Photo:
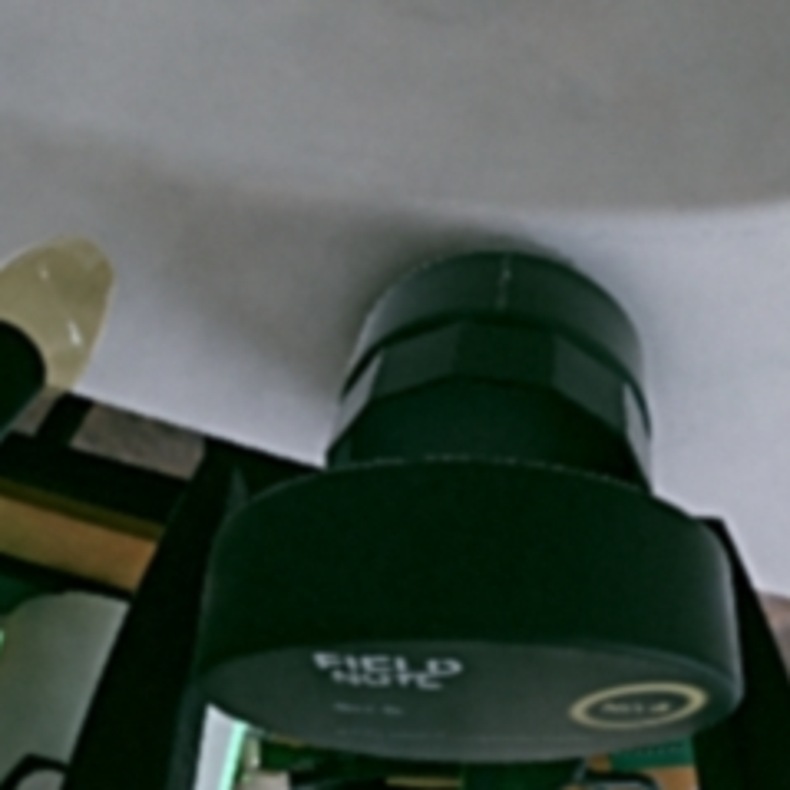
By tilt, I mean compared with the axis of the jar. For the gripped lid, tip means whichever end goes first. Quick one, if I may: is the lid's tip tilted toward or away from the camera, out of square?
Toward

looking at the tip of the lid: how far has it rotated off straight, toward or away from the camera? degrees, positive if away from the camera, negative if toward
-14°

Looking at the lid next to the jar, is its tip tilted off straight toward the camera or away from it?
Its tip is tilted off toward the camera.

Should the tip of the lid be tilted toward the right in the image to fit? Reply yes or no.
yes

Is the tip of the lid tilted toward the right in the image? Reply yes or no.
no

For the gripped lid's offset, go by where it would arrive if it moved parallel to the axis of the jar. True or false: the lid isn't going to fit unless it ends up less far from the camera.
False

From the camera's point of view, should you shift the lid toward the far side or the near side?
The far side
